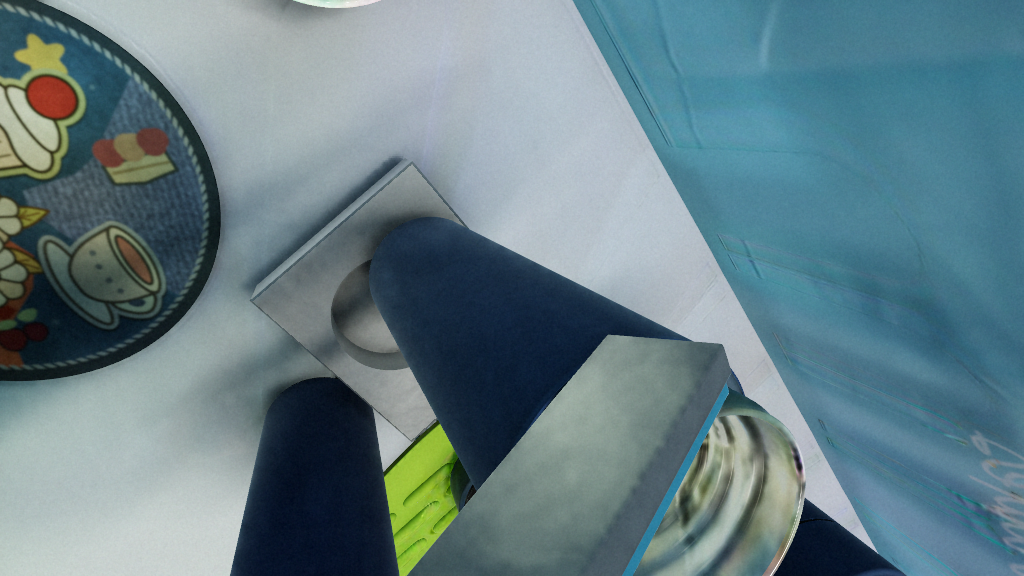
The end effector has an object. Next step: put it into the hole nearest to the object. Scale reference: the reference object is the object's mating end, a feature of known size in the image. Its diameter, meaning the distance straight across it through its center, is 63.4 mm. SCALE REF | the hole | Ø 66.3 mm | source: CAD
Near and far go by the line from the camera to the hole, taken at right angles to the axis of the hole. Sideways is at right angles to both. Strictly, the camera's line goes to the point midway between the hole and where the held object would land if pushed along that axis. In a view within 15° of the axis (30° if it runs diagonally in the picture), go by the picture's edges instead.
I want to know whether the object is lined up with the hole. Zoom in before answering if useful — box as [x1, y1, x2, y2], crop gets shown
[200, 120, 590, 510]
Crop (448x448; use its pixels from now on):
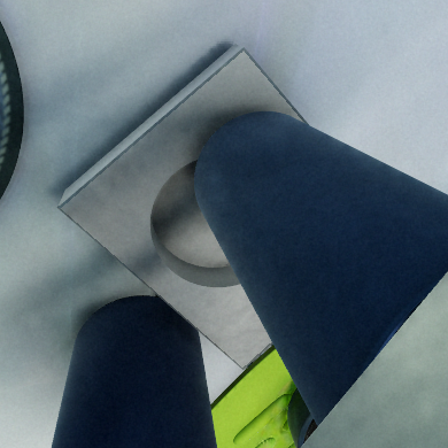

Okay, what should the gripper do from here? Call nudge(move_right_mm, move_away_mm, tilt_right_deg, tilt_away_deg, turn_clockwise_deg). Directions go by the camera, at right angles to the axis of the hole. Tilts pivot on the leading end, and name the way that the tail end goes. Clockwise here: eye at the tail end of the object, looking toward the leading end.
nudge(-25.7, 13.4, -4, -1, 0)
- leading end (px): [263, 178]
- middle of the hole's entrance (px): [223, 222]
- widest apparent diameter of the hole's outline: 143 px
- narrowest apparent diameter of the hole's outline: 131 px
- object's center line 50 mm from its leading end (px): [293, 207]
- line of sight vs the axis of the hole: 19 deg
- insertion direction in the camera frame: [-0.31, -0.27, 0.91]
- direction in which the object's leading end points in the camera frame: [-0.38, -0.25, 0.89]
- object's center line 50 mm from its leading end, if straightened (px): [285, 209]
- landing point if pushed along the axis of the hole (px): [260, 174]
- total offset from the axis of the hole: 29 mm
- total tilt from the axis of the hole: 4 deg
